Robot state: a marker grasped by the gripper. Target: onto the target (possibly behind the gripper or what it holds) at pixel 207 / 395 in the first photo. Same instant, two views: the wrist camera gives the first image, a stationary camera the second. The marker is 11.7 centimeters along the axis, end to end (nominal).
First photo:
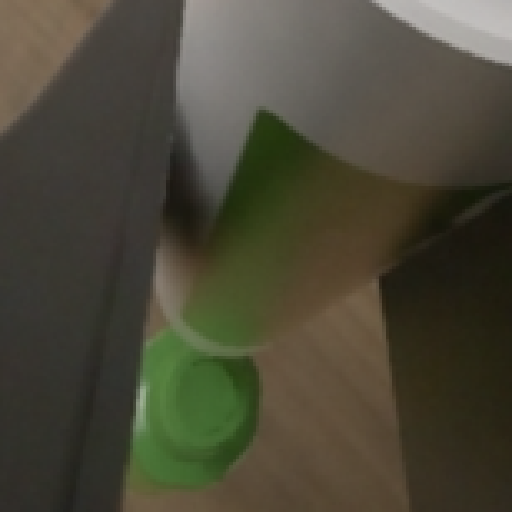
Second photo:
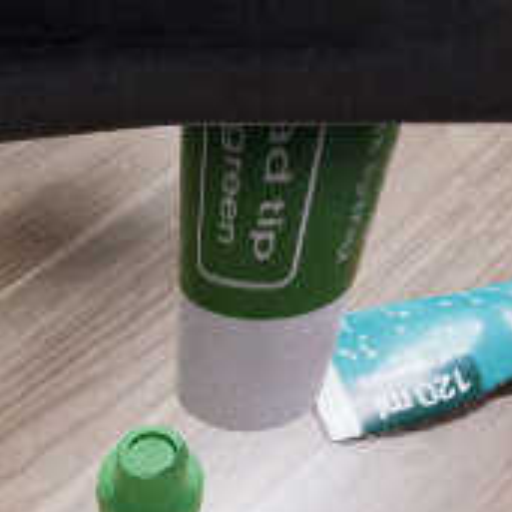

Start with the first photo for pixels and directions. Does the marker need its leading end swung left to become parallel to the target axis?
yes
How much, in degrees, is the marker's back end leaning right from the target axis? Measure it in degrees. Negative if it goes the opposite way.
-9
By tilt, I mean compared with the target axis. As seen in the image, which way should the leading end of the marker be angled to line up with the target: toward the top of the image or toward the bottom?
bottom
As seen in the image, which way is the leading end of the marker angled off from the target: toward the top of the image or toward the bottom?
top
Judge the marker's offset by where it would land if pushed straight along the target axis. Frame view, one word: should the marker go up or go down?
down
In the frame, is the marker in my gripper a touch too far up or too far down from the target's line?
up
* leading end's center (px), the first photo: (235, 265)
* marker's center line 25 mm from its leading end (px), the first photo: (261, 222)
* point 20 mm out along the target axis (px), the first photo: (252, 375)
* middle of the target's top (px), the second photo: (151, 451)
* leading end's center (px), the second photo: (245, 385)
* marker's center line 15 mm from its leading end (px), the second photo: (265, 258)
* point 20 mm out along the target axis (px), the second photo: (157, 339)
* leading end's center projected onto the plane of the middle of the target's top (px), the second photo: (229, 449)
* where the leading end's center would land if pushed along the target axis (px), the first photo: (209, 286)
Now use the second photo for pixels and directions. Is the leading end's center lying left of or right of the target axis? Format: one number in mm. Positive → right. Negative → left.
11
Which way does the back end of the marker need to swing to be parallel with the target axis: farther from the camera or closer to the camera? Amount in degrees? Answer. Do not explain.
8° closer
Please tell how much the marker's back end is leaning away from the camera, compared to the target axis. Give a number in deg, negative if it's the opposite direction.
8
